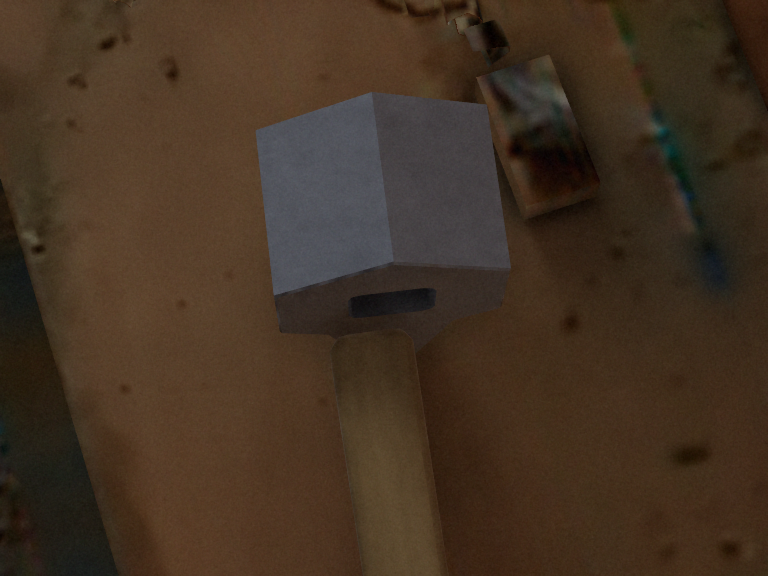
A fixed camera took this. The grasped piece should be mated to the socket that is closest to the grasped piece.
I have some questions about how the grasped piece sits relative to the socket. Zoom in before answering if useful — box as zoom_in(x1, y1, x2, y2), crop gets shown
zoom_in(150, 136, 590, 576)
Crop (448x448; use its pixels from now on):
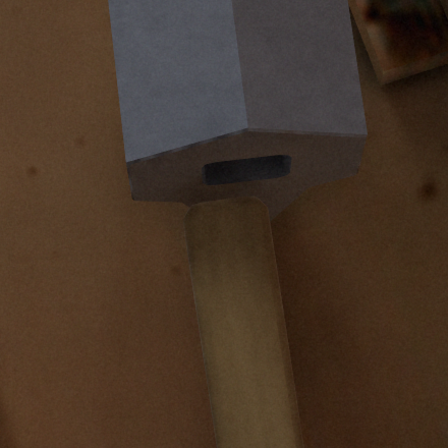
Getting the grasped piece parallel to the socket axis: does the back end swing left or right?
left
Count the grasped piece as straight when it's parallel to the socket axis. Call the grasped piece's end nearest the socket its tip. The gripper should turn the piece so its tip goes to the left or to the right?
So the tip goes to the right.
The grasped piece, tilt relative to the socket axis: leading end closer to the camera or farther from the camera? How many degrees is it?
7 degrees farther
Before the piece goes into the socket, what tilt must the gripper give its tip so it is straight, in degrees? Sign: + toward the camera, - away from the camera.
+7°
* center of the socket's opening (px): (246, 170)
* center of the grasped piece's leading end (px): (224, 211)
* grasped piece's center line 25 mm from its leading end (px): (239, 313)
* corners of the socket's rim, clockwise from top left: (201, 163), (292, 153), (289, 176), (202, 186)
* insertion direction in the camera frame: [-0.12, -0.95, 0.28]
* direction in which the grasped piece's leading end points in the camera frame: [-0.14, -0.91, 0.39]
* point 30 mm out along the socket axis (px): (262, 296)
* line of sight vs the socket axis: 74 degrees
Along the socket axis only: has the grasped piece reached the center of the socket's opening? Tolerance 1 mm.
no
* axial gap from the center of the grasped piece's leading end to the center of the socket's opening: 8.9 mm
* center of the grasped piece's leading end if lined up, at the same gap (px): (251, 207)
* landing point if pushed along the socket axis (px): (219, 174)
